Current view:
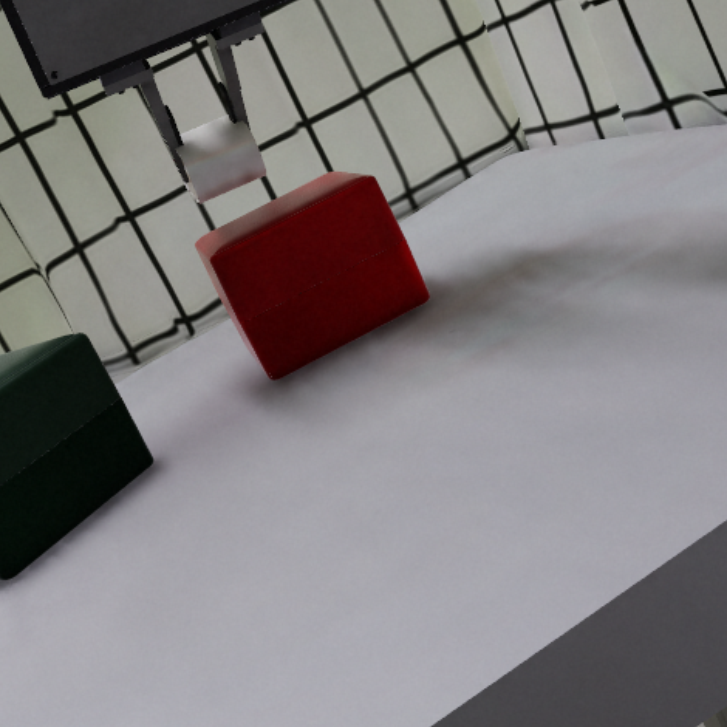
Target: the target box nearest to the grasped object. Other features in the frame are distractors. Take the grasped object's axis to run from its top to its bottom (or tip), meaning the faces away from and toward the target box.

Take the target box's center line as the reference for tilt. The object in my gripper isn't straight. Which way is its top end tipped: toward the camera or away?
Toward the camera.

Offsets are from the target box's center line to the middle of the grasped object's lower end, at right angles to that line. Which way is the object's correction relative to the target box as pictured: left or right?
Right

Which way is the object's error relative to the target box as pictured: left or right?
Left

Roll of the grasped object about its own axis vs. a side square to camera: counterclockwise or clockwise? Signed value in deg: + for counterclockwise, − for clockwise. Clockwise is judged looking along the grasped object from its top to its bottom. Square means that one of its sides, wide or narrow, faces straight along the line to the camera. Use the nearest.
5.9

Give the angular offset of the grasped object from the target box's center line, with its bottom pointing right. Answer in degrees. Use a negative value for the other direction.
-4.5

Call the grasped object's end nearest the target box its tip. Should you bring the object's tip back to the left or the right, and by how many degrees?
The right, 4.5°

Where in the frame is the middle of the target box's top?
(275, 206)

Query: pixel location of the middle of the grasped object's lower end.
(226, 184)

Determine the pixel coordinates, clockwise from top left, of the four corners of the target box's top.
(204, 233), (325, 171), (356, 175), (219, 245)

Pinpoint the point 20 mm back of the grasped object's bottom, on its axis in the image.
(214, 153)

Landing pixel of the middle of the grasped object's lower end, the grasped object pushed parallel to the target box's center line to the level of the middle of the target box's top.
(243, 218)
